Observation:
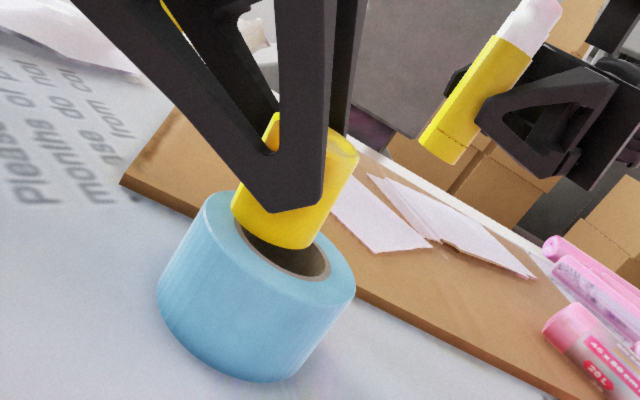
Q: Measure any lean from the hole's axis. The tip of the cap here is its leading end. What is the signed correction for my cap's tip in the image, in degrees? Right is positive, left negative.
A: -5°
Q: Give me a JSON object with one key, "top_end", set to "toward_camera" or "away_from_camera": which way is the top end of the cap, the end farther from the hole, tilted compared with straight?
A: {"top_end": "toward_camera"}
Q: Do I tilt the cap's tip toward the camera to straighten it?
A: Yes.
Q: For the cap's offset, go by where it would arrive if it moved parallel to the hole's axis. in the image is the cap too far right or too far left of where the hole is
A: too far left
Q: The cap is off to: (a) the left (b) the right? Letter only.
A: a
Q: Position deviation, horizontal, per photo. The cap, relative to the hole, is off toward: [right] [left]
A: Left
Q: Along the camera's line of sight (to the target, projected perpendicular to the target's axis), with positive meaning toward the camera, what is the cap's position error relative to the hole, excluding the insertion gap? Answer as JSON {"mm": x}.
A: {"mm": -2.6}
